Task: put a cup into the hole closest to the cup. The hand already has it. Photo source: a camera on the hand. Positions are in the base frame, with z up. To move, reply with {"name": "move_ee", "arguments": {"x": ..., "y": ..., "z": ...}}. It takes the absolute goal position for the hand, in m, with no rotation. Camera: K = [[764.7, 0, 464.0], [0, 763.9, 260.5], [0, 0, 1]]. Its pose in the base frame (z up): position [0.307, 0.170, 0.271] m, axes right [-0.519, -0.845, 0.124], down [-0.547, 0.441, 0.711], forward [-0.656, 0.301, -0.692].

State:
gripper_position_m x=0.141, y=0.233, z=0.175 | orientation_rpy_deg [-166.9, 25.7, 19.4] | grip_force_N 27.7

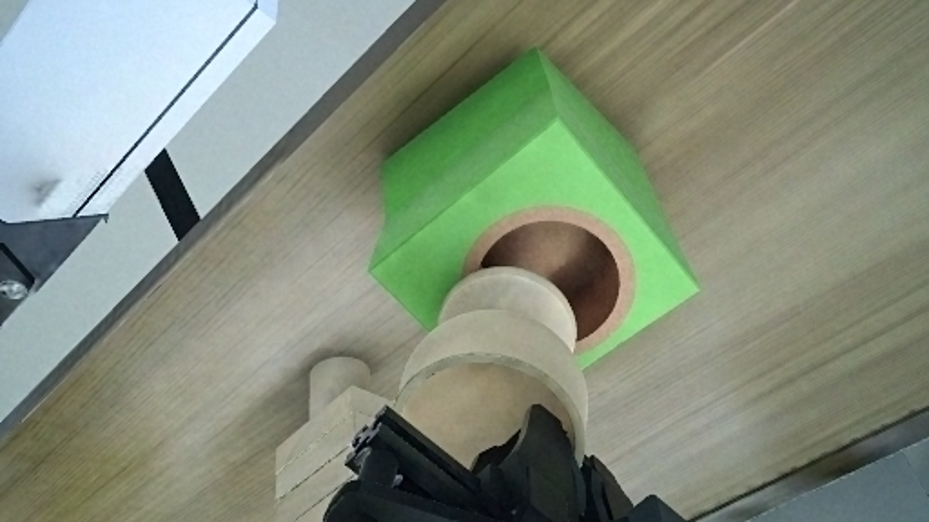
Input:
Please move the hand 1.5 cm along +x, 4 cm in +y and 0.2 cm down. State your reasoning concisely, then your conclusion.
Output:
Now at x=0.141, y=0.233, z=0.175
Move by x=0.015, y=0.040, z=-0.002
x: 0.141 + 0.015 = 0.156
y: 0.233 + 0.040 = 0.273
z: 0.175 - 0.002 = 0.173
So: {"name": "move_ee", "arguments": {"x": 0.156, "y": 0.273, "z": 0.173}}
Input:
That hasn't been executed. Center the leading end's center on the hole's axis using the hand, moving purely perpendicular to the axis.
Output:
{"name": "move_ee", "arguments": {"x": 0.145, "y": 0.216, "z": 0.173}}
